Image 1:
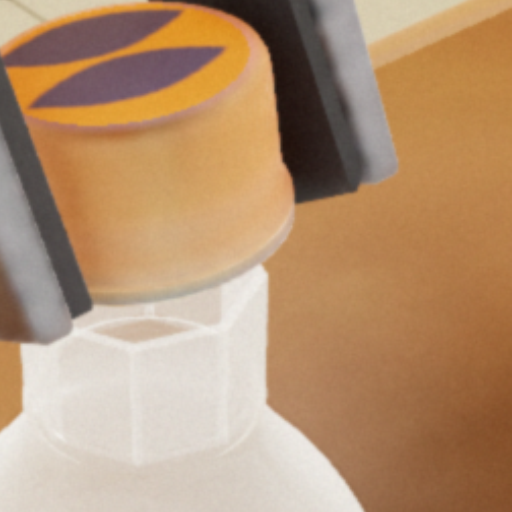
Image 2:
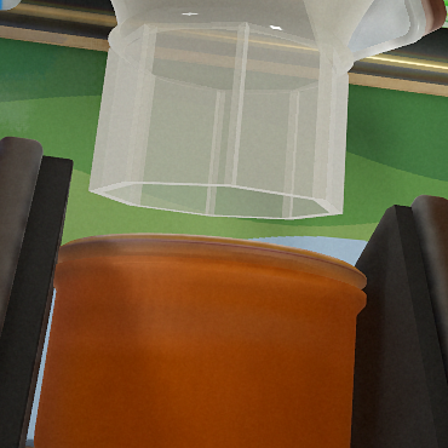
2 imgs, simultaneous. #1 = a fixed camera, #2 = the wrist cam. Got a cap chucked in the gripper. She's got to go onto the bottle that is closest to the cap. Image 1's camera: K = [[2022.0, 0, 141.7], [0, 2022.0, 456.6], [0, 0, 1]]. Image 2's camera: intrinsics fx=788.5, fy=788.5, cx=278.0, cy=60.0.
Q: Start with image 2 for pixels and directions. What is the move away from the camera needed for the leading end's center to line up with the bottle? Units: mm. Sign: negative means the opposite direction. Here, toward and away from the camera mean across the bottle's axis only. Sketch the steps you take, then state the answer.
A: Image 2: leading end at (211, 265), bottle at (217, 203)
Image 1: leading end at (141, 224), bottle at (140, 271)
Let g be the gap along the axis, d the offset away from image 2's camera, and s the offset to the right in image 2
s ≈ 0.0 mm
In image 2 it looks 6.7 mm out along the axis: 0.99 g + 0.13 d = 6.7
In image 1 it looks 0.4 mm across the axis (right is positive): 0.7 d + 0.71 s = 0.4
Solving: g = 6.7 mm, d = 0.6 mm
Answer: -0.6

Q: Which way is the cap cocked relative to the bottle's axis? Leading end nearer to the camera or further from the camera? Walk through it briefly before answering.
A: If it were straight, the cap would be seen about 87° from end-on
It's seen about 81° from end-on
Its tail end leans 87 - 81 = 6° nearer to the camera, so its leading end points further from the camera
Answer: further

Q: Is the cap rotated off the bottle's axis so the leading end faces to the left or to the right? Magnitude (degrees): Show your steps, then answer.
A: Leading end at (211, 265)
10 mm back along its center line: (202, 362)
If it were straight, that would be at (202, 362)
The difference has a component of 0.7 px to the left
At about 9.5 px/mm, that's 0.7 / 9.5 = 0.1 mm
Its tail end leans asin(0.1 / 10) = 1° that way, so its leading end points to the right
Answer: right, 1°

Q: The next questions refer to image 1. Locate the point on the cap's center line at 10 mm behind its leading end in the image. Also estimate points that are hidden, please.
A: (131, 145)

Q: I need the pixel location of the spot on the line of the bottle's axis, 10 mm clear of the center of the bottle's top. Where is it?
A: (137, 198)

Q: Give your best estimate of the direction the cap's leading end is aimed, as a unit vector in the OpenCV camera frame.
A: [0.11, 0.79, 0.61]

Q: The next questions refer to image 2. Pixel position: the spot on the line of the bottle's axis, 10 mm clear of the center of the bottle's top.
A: (209, 296)

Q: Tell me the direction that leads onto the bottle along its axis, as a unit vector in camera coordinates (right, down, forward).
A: [0.07, -0.95, 0.31]

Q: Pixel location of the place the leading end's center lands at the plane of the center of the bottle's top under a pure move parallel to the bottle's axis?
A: (217, 204)

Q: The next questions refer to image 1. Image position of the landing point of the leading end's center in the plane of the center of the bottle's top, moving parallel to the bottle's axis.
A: (143, 274)
